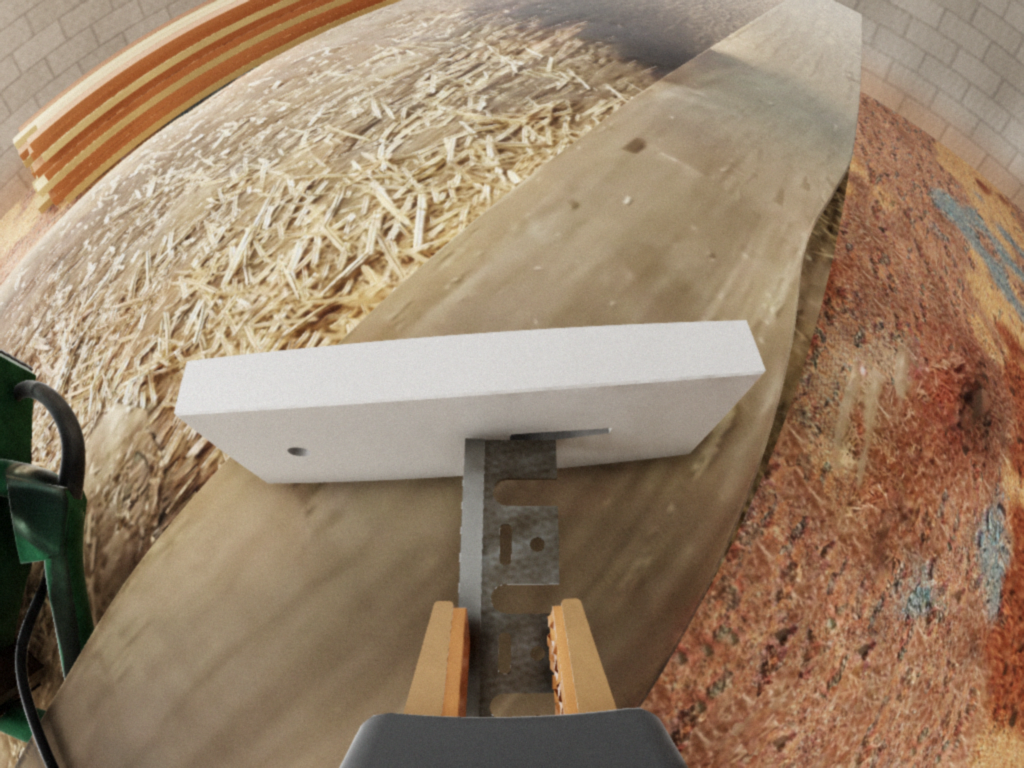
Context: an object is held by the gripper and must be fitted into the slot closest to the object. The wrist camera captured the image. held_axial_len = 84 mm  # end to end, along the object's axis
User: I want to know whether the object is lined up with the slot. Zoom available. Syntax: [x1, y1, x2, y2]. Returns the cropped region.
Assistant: [210, 348, 630, 768]
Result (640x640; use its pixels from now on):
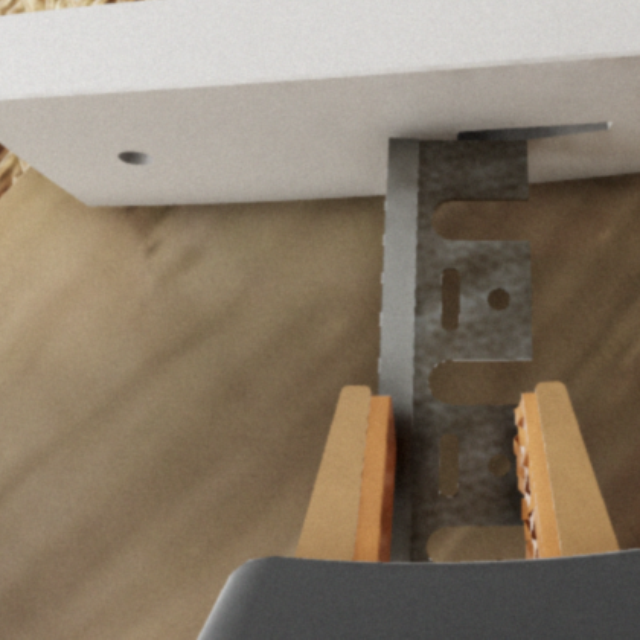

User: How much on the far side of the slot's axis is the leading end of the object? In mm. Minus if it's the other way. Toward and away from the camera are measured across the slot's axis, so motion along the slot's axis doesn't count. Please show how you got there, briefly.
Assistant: Leading end at [457, 141], slot at [534, 133]
Gap along the axis ≈ 2.6 mm
Pushed straight in, it lands at [456, 128]
Its miss has a component of 14.4 px closer to the camera
Scale that way ≈ 2.04 px/mm
Offset = 14.4 / 2.04 = 7.1 mm
Answer: -7.1

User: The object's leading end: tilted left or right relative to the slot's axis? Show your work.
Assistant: Leading end at [457, 141]
50 mm back along its center line: [455, 429]
If it were straight, that would be at [484, 428]
The difference has a component of 28.9 px left
At about 6.31 px/mm, that's 28.9 / 6.31 = 4.6 mm
Its back end leans asin(4.6 / 50) = 5° that way, so its leading end points right
Answer: Right

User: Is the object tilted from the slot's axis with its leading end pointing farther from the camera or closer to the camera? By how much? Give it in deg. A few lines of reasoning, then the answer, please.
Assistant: If it were straight, the object would be seen about 68° from end-on
It's seen about 68° from end-on
Its back end leans 68 - 68 = 0°
Answer: 0°
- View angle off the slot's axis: 69°
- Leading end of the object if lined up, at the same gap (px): [536, 146]
